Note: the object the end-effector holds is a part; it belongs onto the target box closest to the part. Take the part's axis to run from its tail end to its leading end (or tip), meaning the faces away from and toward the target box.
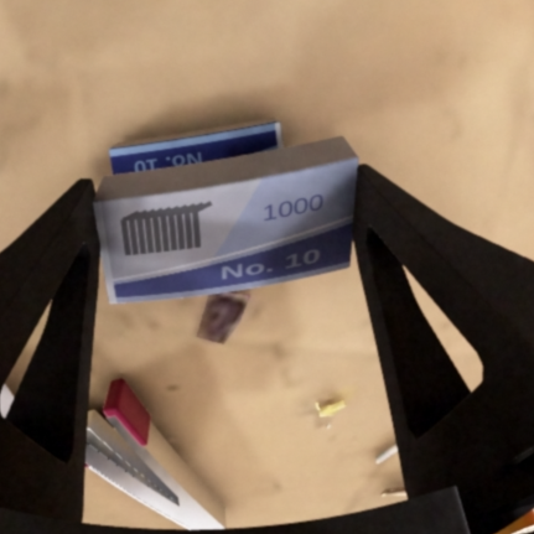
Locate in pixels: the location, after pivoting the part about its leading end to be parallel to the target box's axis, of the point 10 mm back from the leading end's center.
(224, 225)
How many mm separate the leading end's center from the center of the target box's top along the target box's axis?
Hard to tell when looking along the axis: roughly 17 to 33 mm. A side view would settle it.
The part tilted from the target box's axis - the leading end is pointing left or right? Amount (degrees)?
left, 1°
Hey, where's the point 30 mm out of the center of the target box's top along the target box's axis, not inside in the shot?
(199, 220)
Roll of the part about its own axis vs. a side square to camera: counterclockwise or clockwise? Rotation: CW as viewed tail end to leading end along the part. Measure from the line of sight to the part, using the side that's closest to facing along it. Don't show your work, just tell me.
counterclockwise
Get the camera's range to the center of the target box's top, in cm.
14.9 cm
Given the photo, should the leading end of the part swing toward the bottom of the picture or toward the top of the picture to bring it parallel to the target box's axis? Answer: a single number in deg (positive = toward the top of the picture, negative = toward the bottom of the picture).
-16
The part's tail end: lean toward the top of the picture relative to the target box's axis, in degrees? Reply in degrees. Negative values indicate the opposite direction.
-16
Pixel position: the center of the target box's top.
(201, 190)
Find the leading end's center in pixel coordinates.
(223, 213)
